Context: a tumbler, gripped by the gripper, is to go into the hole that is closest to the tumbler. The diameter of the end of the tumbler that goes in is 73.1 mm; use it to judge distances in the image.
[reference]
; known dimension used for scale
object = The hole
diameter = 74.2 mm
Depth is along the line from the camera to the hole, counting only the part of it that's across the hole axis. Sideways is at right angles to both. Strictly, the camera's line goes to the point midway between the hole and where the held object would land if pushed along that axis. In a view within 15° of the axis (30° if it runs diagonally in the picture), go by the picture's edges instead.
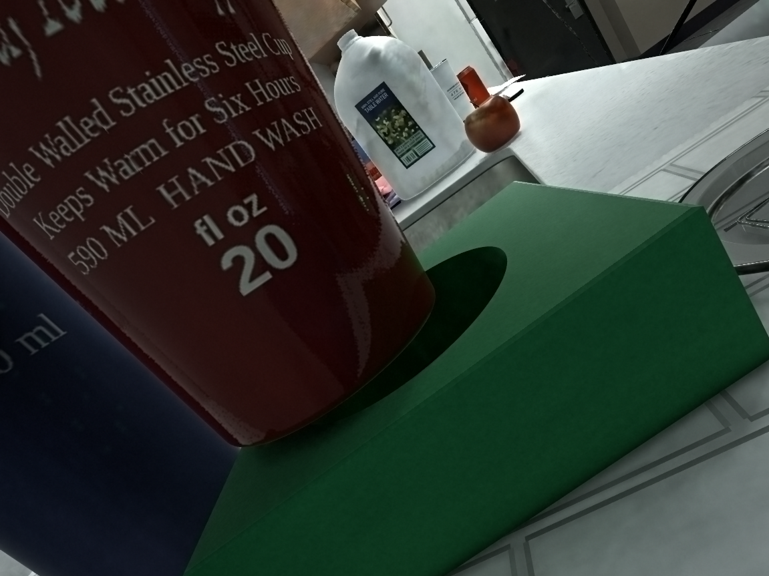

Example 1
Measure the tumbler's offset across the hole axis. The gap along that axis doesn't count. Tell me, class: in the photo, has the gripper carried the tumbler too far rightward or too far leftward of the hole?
It has carried it too far leftward.
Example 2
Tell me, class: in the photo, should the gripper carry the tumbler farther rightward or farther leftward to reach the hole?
It should carry it farther rightward.
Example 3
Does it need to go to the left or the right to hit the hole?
right
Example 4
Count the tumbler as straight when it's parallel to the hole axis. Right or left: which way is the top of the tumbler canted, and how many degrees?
Right, 5 degrees
